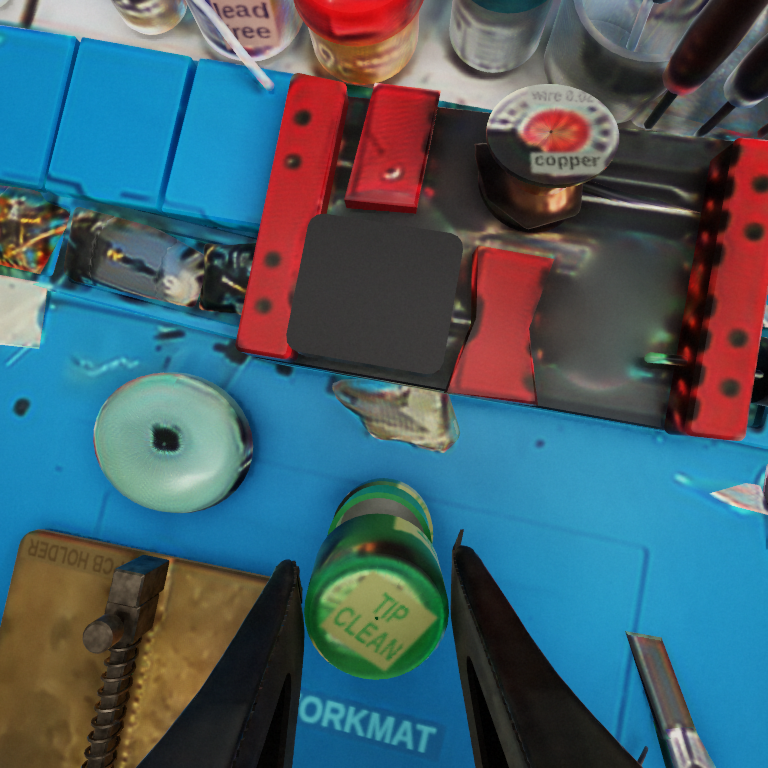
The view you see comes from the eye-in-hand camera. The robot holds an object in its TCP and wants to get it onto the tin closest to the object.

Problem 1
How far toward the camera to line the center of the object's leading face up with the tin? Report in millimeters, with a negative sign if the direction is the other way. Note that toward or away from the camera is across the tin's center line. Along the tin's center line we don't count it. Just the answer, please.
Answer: +5
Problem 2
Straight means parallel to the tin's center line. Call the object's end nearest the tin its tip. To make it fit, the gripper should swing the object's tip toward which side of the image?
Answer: Right
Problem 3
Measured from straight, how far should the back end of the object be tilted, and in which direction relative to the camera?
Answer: 10°, toward the camera
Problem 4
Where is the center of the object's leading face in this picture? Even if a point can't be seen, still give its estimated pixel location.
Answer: (376, 574)
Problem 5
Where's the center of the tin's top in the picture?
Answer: (378, 546)
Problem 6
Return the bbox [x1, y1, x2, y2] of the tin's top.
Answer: [326, 492, 432, 601]
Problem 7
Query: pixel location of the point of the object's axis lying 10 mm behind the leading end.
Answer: (376, 598)
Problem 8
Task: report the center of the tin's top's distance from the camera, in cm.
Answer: 12.3 cm
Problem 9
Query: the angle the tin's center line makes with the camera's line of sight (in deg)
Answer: 15°
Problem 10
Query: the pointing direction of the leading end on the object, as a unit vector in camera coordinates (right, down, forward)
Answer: [-0.02, -0.11, 0.99]
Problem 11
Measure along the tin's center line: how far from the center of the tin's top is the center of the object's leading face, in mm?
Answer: Hard to tell when looking along the axis: roughly 0 to 14 mm. A side view would help.
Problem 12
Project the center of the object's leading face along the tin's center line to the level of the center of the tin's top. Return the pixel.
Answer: (378, 567)
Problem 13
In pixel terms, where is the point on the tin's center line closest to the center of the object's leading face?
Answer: (377, 551)
